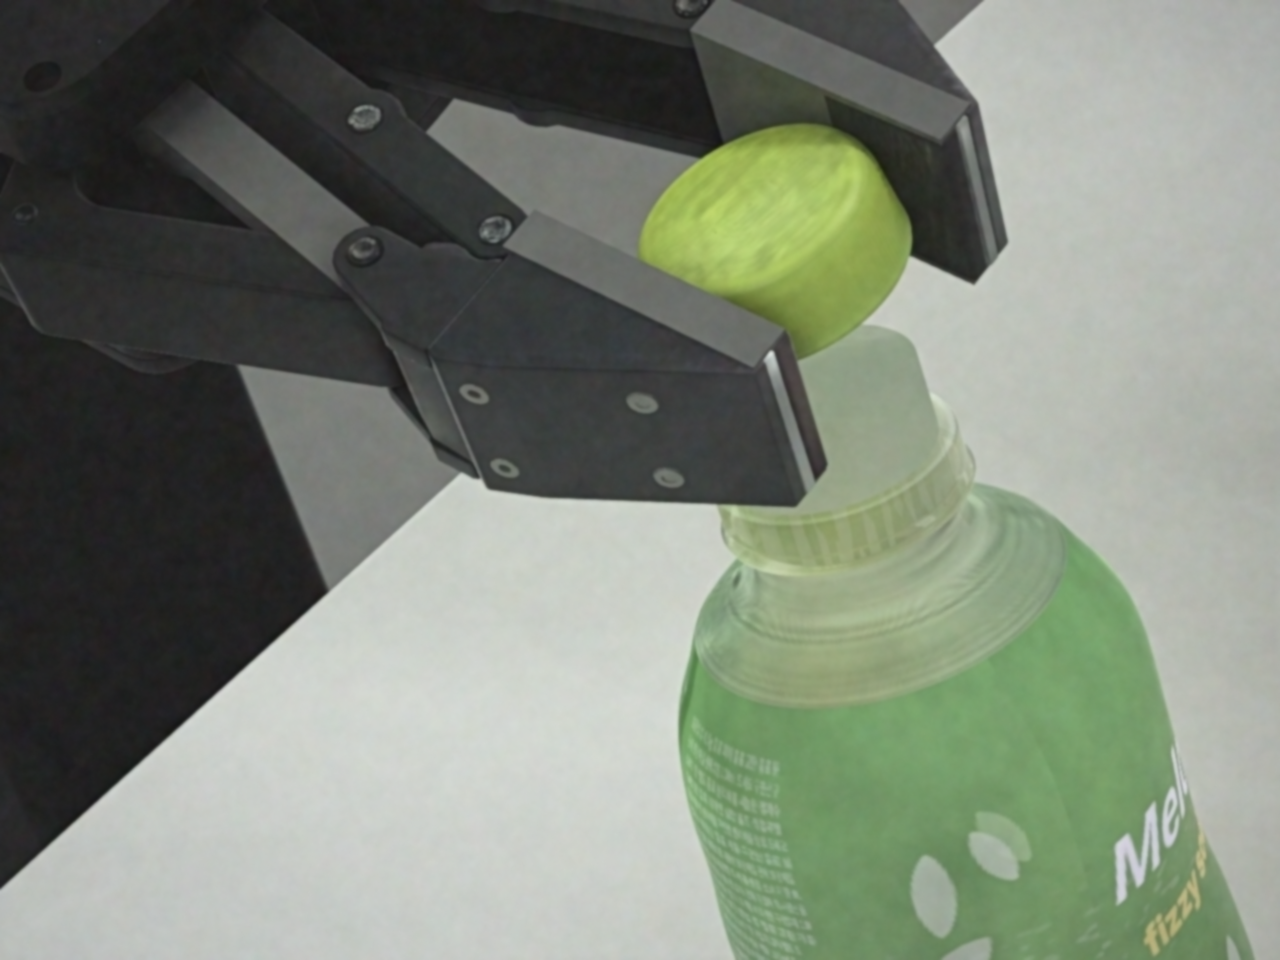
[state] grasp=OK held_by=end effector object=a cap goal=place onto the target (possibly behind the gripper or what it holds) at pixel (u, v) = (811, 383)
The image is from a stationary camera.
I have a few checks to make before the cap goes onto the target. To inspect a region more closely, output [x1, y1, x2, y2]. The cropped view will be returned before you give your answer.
[620, 110, 1030, 520]
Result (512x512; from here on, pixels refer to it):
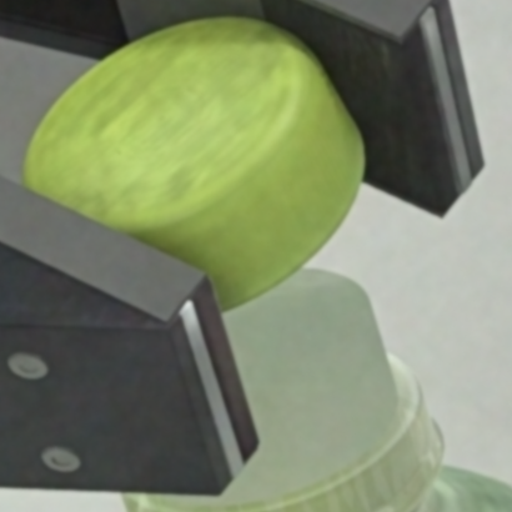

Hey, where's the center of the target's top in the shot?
(238,341)

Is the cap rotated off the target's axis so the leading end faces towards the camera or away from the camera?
Away

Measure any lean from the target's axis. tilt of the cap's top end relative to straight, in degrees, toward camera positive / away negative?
+9°

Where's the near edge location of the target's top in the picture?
(259,406)

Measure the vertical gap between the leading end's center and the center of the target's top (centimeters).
1.37 cm

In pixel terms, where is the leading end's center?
(212,209)

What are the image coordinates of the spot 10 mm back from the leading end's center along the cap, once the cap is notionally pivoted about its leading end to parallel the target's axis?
(183,117)

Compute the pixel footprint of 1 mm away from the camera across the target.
5.1

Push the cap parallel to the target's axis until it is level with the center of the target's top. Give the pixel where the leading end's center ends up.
(251,332)

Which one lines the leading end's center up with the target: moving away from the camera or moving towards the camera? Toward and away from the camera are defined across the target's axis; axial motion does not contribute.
Towards

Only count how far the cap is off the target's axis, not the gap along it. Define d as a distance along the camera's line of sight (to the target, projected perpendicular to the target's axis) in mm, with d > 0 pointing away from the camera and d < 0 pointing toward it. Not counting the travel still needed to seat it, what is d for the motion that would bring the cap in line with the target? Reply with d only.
-0.9

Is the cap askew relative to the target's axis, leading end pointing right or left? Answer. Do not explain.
Right

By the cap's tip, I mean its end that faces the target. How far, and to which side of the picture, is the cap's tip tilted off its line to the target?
9° to the right

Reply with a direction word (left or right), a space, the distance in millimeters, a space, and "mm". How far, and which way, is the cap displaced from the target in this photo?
right 1.4 mm

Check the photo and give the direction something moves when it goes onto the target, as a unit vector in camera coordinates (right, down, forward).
[0.29, 0.82, 0.49]
